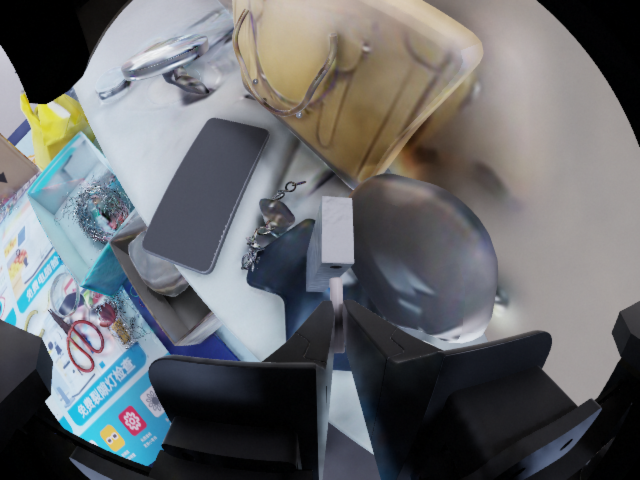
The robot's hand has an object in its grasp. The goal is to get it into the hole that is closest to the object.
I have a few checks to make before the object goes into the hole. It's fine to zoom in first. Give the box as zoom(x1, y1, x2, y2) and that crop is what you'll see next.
zoom(280, 230, 400, 350)
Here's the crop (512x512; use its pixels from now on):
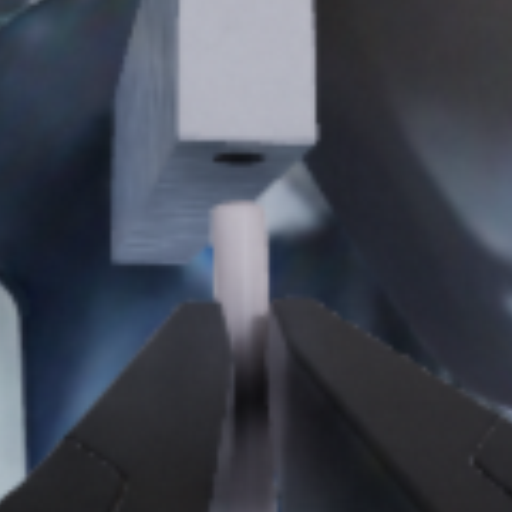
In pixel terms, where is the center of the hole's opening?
(240, 158)
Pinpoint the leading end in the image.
(238, 207)
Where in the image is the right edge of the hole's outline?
(268, 158)
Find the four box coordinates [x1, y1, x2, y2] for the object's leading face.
[212, 200, 264, 213]
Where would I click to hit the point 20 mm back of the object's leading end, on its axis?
(244, 399)
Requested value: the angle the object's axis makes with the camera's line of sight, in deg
75
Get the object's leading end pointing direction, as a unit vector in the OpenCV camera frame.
[-0.01, -0.92, 0.40]
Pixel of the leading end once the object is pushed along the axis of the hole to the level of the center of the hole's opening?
(238, 148)
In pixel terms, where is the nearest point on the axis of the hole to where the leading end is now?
(240, 215)
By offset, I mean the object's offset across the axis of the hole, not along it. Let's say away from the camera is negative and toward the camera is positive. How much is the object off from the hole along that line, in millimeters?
+5.1 mm
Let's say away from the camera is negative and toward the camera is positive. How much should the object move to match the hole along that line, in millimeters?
-5.1 mm
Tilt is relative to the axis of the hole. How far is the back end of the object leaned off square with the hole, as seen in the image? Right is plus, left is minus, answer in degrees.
2°
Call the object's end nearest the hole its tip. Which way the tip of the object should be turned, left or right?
It should be turned to the right.
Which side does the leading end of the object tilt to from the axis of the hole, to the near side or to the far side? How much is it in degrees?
5° to the far side
